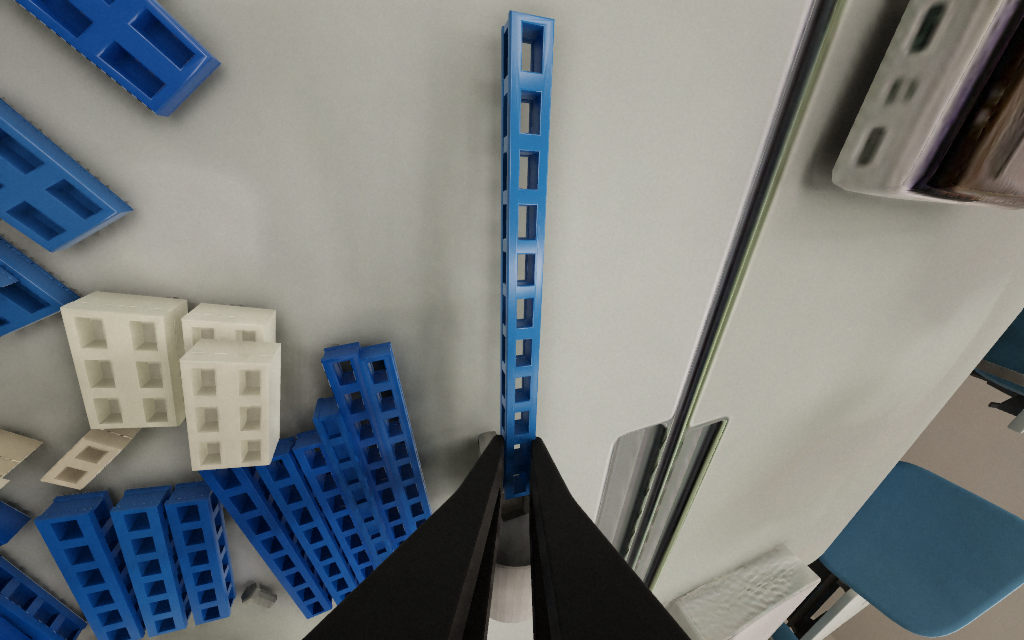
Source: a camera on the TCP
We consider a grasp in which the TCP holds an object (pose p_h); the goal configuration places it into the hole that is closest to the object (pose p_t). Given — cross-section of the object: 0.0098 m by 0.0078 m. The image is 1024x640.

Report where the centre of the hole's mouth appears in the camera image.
(514, 503)
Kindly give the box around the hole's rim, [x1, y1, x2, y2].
[494, 486, 535, 522]
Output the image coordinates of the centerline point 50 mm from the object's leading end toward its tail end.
(519, 355)
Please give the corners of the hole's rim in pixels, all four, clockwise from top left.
(494, 496), (524, 486), (535, 511), (503, 522)
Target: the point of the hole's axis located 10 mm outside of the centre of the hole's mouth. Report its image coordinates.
(515, 483)
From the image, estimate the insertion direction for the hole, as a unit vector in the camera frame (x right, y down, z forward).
[-0.04, 0.90, 0.44]
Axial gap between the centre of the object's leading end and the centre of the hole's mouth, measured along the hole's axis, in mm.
4 mm
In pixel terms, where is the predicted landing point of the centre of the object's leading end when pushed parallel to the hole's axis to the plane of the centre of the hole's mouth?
(515, 496)
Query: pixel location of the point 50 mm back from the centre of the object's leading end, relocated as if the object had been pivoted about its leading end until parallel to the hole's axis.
(524, 366)
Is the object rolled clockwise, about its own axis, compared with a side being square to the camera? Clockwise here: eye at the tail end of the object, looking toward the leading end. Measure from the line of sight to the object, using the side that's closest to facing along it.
no
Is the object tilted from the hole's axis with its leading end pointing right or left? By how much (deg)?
right, 2°
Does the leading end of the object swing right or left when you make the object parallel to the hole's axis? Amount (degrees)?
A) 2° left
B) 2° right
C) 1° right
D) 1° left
A
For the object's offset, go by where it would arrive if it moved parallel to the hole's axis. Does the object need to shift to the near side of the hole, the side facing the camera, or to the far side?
near
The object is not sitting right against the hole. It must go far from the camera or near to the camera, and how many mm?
Near to the camera, by 3 mm.
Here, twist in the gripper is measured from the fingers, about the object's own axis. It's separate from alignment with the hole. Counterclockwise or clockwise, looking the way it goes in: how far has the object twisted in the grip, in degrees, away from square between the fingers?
counterclockwise, 19 degrees
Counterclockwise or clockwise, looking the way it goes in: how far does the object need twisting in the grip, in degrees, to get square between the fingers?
clockwise, 19 degrees
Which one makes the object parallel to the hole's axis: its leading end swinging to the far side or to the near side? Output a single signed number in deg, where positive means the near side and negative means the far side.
-7
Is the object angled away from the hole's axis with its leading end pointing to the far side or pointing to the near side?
near side
